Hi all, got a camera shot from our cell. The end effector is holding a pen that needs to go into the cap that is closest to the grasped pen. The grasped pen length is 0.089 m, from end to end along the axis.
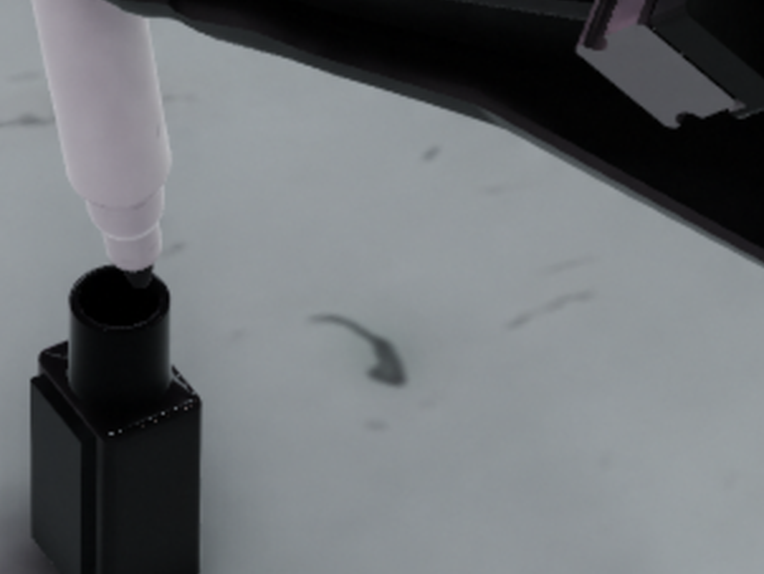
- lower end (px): (140, 281)
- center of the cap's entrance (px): (119, 298)
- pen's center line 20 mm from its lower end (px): (116, 152)
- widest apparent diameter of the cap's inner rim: 82 px
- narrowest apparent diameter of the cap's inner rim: 56 px
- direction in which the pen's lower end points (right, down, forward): [0.14, 0.50, 0.86]
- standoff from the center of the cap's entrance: 0.003 m
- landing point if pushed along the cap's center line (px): (140, 308)
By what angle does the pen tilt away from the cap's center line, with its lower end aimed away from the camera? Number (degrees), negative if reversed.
+13
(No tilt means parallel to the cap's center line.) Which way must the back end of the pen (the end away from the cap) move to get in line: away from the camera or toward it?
Away from the camera
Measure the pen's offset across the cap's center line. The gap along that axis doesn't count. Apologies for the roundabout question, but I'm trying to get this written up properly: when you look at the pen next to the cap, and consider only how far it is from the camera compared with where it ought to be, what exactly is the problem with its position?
It's too close to the camera
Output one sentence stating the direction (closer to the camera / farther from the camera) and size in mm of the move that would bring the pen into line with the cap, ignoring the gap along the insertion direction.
Move it 1 mm farther from the camera.
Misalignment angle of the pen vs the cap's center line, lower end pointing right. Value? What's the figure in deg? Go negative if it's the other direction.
+6
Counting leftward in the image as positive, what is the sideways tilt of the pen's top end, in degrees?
6°
